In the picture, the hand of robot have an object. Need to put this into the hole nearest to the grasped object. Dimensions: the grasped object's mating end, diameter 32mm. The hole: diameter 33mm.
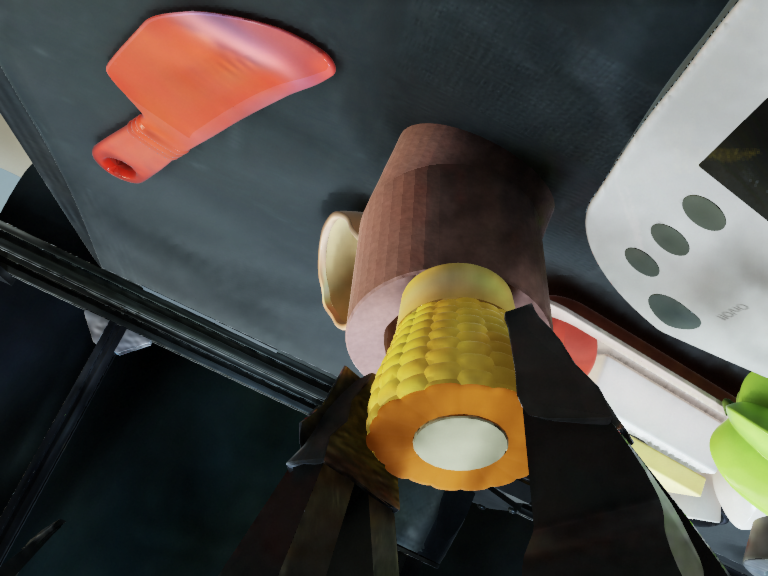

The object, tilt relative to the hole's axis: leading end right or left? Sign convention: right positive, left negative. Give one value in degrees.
-1
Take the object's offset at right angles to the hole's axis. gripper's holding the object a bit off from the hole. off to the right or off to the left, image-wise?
to the right
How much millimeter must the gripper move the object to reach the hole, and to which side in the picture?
2.0 mm to the left
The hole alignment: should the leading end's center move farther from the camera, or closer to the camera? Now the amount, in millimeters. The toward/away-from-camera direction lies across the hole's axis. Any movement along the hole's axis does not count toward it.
16.8 mm farther
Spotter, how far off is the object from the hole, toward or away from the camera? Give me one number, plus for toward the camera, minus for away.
+16.8 mm
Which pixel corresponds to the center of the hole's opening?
(448, 345)
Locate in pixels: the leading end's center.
(456, 301)
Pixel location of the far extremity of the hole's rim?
(448, 387)
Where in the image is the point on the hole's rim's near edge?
(448, 298)
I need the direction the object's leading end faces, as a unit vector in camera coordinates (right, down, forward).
[0.05, -0.70, 0.71]
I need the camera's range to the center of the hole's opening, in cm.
19.6 cm
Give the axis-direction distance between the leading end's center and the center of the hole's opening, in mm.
1.2
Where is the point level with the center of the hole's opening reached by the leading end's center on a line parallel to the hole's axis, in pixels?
(456, 298)
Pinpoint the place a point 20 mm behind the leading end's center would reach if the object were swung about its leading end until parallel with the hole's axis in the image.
(456, 367)
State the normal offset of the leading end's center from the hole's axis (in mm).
16.9
